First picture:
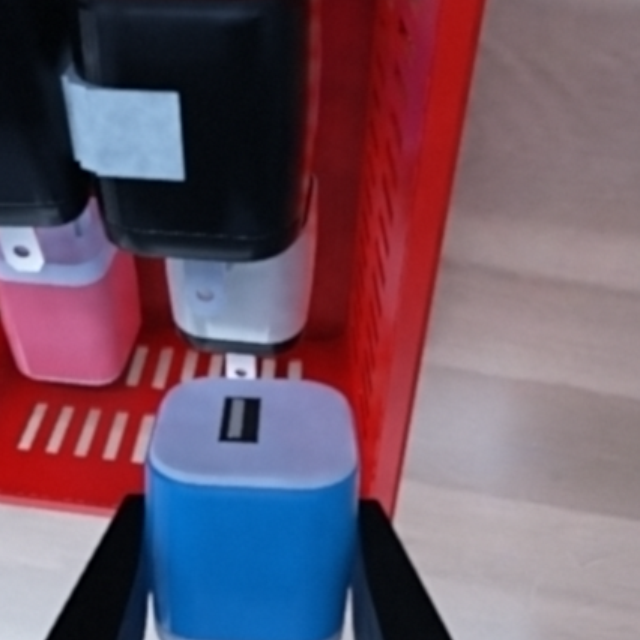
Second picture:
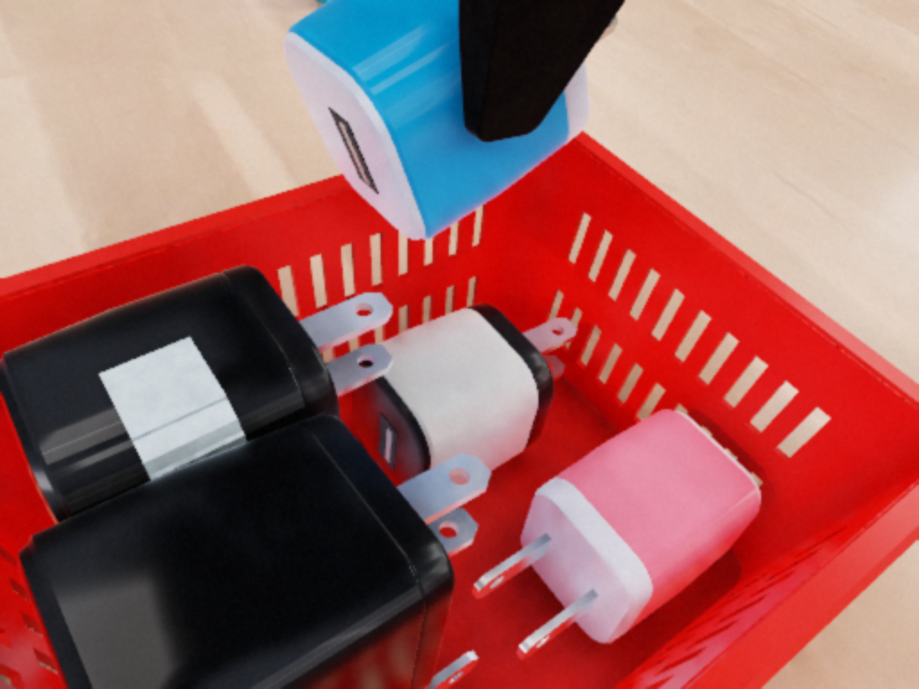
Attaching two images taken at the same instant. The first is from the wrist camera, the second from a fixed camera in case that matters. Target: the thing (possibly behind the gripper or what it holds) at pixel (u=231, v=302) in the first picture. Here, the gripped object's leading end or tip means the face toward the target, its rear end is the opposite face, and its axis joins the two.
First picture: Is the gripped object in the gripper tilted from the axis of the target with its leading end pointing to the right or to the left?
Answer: left

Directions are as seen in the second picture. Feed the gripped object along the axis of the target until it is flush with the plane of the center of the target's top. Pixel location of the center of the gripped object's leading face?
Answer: x=442, y=314

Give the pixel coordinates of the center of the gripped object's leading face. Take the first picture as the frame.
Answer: x=256, y=459

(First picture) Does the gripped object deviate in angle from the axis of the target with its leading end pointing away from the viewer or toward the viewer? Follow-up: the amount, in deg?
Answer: 18° away

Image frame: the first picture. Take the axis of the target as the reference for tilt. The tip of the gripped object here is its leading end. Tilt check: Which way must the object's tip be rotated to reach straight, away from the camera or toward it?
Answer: The tip must be rotated 18° toward the camera.

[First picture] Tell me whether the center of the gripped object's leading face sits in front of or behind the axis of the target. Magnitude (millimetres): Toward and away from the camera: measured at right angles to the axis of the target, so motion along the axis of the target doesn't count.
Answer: 1.8 mm behind

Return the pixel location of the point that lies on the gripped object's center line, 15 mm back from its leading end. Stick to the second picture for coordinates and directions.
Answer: x=442, y=89

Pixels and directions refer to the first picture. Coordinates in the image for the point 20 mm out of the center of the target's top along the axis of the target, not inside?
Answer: x=212, y=373

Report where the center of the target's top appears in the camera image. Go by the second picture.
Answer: x=457, y=354

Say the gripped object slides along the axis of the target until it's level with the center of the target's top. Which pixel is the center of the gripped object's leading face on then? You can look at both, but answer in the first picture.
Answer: x=282, y=320

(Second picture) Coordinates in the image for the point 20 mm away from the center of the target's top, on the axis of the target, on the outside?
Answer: x=469, y=279

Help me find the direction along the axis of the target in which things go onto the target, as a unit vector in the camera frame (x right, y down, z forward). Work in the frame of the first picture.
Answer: [0.18, -0.70, 0.69]

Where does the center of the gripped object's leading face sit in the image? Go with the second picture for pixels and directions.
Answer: x=461, y=166

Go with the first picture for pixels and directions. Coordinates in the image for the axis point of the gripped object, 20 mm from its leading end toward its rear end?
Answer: x=250, y=534

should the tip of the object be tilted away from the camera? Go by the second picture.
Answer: no
